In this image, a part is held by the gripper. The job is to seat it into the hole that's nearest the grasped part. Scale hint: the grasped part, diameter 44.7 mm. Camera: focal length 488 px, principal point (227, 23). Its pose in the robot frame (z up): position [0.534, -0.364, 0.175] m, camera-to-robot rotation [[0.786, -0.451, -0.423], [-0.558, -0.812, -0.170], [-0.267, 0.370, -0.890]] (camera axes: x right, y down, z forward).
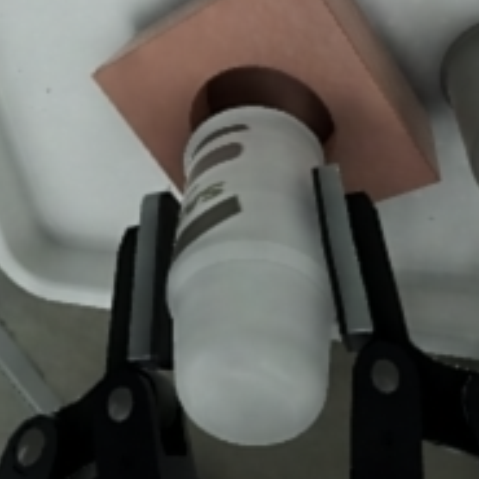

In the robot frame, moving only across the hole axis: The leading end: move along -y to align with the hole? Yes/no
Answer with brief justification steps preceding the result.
Move right ≈ -1.3 mm, along [0.64, -0.77, 0.00]
Move to the far side ≈ -6.9 mm, along [-0.77, -0.64, 0.00]
y: -1.3 × -0.77 + -6.9 × -0.64 = 5.4 mm
=> no
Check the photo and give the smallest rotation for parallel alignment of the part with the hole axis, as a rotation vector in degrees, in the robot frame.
[-7, -10, 0]
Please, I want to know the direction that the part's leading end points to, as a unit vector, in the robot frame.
[-0.17, 0.13, -0.98]
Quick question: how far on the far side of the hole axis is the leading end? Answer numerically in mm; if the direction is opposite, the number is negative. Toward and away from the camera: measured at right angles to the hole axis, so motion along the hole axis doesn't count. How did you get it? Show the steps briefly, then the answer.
Leading end at (253, 162), hole at (260, 132)
Gap along the axis ≈ 6.7 mm
Pushed straight in, it lands at (258, 150)
Its miss has a component of 16.8 px to the far side
Scale that way ≈ 2.44 px/mm
Offset = 16.8 / 2.44 = 6.9 mm
=> 6.9
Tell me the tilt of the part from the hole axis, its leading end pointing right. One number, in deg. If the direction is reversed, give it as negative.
-12
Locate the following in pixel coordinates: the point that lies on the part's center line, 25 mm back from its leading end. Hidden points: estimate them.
(252, 221)
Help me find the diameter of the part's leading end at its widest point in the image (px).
136 px
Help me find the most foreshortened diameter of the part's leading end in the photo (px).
110 px
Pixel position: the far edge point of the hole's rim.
(240, 186)
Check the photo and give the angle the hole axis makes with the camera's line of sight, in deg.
37°
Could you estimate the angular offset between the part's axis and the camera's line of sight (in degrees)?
39°
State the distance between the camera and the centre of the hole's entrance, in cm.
16.5 cm
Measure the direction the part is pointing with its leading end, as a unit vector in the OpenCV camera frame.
[0.06, -0.39, 0.92]
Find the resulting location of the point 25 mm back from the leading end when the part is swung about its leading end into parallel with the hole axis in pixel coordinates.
(233, 218)
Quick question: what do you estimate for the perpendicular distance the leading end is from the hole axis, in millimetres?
7.0 mm
